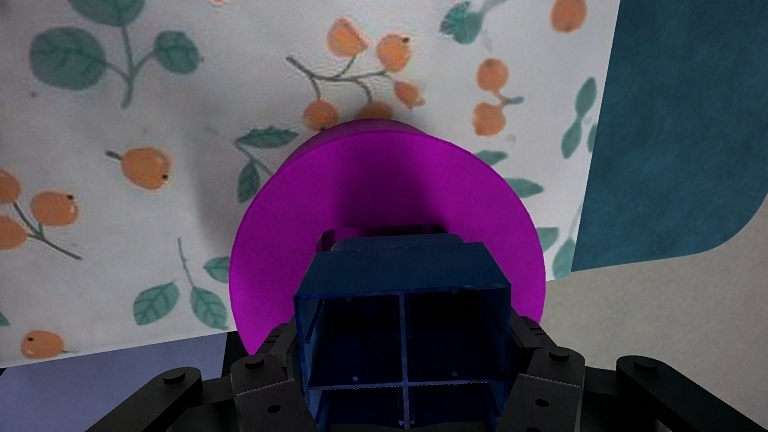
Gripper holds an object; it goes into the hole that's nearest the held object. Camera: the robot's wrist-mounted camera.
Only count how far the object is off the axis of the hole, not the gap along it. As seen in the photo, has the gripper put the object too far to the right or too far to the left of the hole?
It has put it too far to the right.

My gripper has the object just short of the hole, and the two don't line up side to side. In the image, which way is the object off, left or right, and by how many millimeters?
Right, 7 mm

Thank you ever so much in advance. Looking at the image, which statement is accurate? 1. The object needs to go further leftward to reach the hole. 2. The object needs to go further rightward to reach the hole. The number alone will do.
1

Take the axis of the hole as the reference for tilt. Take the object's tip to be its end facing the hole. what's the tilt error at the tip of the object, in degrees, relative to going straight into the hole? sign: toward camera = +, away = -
+6°

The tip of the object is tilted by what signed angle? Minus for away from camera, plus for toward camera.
+6°
